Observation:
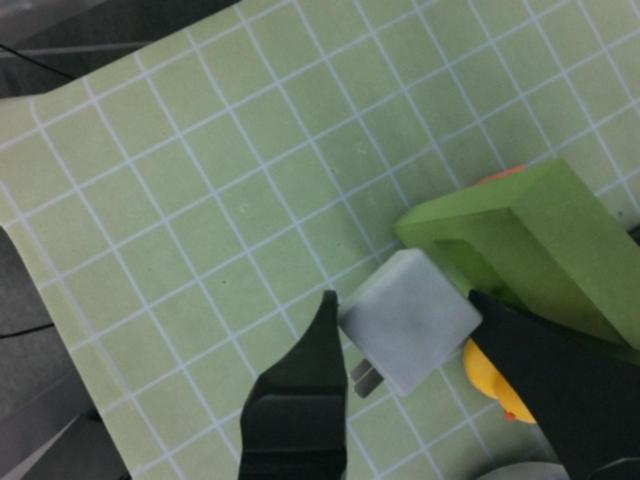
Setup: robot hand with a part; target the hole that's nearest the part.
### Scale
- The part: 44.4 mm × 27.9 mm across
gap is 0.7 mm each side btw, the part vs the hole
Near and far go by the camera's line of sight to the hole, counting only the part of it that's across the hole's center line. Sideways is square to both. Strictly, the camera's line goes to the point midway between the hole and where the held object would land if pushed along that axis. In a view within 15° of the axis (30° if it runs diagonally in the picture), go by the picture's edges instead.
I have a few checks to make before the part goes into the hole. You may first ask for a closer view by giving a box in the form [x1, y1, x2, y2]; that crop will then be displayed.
[300, 140, 640, 480]
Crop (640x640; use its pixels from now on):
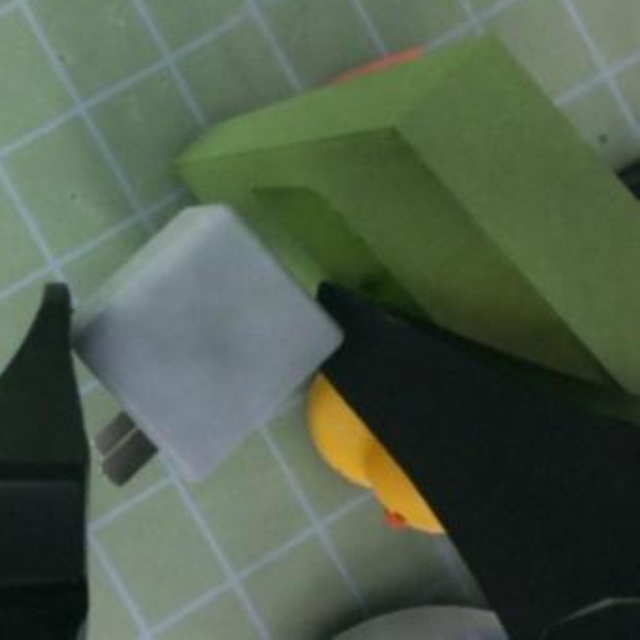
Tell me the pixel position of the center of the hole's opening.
(334, 252)
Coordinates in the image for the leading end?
(262, 261)
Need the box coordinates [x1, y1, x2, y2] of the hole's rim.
[247, 186, 446, 334]
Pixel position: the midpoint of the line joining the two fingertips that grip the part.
(189, 311)
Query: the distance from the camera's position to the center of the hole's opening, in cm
14.1 cm
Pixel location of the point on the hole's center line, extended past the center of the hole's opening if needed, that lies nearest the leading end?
(295, 290)
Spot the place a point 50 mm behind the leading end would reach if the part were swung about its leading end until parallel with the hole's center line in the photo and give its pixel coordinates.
(126, 390)
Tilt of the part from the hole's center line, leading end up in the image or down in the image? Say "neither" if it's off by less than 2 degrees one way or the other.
neither
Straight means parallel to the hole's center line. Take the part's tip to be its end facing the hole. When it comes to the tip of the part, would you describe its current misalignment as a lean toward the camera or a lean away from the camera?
Away
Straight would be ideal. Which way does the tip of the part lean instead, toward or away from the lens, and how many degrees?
Away from the lens, 2°
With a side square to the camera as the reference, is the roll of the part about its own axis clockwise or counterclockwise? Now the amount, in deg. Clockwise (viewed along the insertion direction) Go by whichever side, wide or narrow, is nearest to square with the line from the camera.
Clockwise, 22 degrees
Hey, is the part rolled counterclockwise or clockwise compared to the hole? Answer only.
Counterclockwise
